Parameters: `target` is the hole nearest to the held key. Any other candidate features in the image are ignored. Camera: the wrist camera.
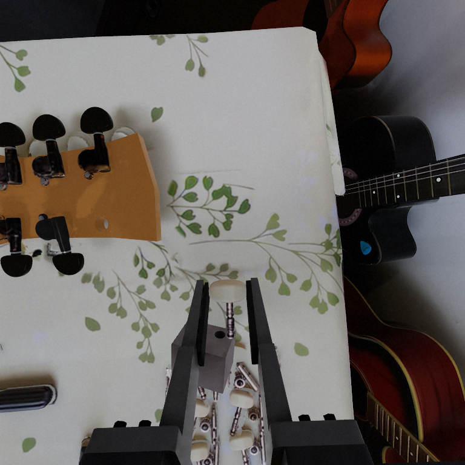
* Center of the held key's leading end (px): [230, 336]
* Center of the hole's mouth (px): [220, 334]
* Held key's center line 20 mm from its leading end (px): [229, 309]
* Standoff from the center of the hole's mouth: 4 mm
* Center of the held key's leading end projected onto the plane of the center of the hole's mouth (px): [230, 341]
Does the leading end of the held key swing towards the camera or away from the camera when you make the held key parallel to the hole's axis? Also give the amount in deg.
4 deg away
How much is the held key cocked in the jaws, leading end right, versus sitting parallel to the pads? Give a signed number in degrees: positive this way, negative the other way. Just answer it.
0
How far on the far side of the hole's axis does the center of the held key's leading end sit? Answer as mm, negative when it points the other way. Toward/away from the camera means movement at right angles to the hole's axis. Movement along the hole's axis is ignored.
-5
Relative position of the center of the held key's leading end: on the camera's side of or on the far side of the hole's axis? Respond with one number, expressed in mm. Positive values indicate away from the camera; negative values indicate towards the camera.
-5
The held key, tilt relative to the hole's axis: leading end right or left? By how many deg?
6 deg right
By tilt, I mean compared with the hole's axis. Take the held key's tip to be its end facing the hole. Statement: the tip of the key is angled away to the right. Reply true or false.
true
